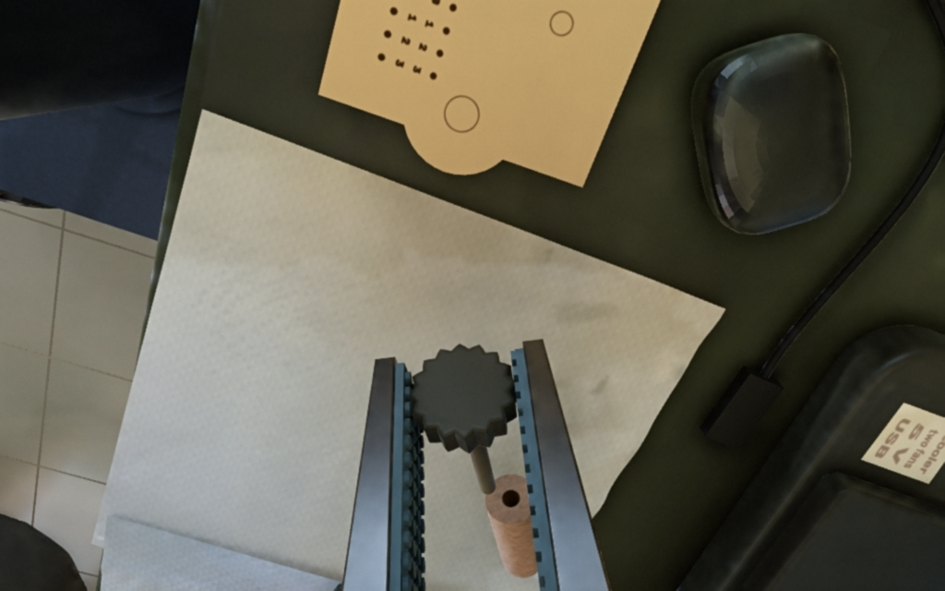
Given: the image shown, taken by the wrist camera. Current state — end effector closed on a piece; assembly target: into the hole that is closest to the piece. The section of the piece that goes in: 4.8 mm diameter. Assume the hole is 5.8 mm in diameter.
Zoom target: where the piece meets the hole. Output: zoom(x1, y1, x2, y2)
zoom(420, 420, 560, 560)
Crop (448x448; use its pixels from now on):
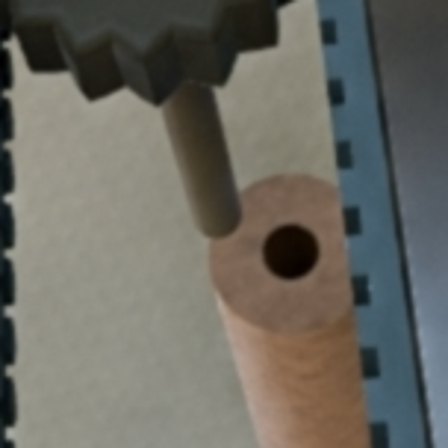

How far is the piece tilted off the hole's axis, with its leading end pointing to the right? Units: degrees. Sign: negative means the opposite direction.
0

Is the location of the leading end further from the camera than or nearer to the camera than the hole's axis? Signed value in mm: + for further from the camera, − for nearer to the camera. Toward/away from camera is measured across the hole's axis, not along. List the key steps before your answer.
Leading end at [217, 215], hole at [290, 251]
Gap along the axis ≈ 24.4 mm
Pushed straight in, it lands at [244, 314]
Its miss has a component of 49.8 px nearer to the camera
Scale that way ≈ 9.38 px/mm
Offset = 49.8 / 9.38 = 5.3 mm
Answer: -5.3

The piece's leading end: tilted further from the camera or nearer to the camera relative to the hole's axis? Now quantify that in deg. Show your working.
If it were straight, the piece would be seen about 24° from end-on
It's seen about 22° from end-on
Its tail end leans 24 - 22 = 2° nearer to the camera, so its leading end points further from the camera
Answer: Further, 2°
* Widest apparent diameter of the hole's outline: 56 px
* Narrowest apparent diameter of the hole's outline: 54 px
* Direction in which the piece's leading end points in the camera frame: [0.12, 0.62, 0.78]
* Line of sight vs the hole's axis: 23°
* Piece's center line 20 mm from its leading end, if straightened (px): [191, 119]
